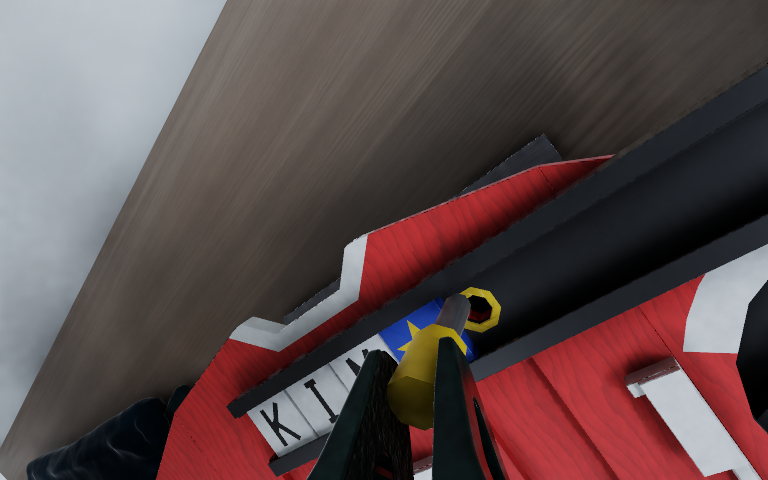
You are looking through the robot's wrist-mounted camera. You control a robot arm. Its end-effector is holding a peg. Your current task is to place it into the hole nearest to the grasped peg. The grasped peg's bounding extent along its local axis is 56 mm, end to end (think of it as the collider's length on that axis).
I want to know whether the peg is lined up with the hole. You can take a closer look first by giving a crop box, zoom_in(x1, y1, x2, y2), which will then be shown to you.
zoom_in(390, 230, 530, 370)
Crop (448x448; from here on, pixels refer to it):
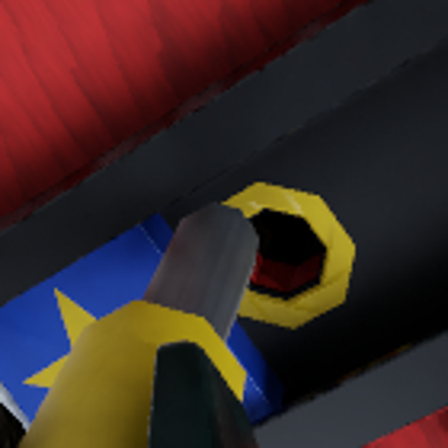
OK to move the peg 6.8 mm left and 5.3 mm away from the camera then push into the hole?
No. That move goes the wrong way. Swing the peg's tail end 6.3° toward the camera, pivoting on its leading end. Shift the peg 6.8 mm right and 5.3 mm away from the camera. Then slide it straight in.
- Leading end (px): [222, 231]
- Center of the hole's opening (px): [275, 256]
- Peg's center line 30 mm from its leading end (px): [160, 376]
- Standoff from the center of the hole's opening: 11.2 mm
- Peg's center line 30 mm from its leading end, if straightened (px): [167, 347]
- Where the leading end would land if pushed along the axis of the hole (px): [238, 197]
